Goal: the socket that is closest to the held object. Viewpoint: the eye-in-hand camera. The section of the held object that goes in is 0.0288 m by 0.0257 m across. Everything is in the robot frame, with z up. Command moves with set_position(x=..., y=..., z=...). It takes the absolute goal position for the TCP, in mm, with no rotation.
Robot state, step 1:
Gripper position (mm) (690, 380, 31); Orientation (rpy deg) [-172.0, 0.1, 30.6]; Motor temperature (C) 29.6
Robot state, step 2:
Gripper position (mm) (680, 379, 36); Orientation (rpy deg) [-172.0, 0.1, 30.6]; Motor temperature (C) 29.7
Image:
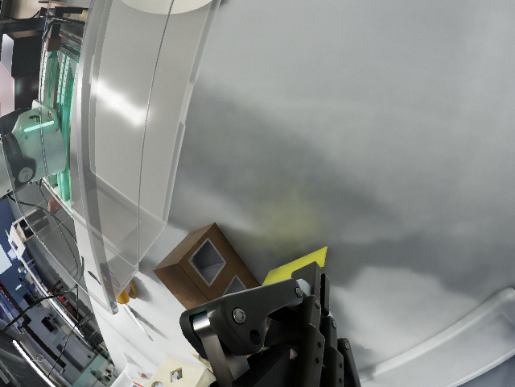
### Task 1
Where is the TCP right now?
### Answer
(680, 379, 36)

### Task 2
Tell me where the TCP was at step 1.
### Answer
(690, 380, 31)

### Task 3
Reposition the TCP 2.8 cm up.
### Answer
set_position(x=680, y=379, z=64)

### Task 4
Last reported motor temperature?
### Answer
29.7 C
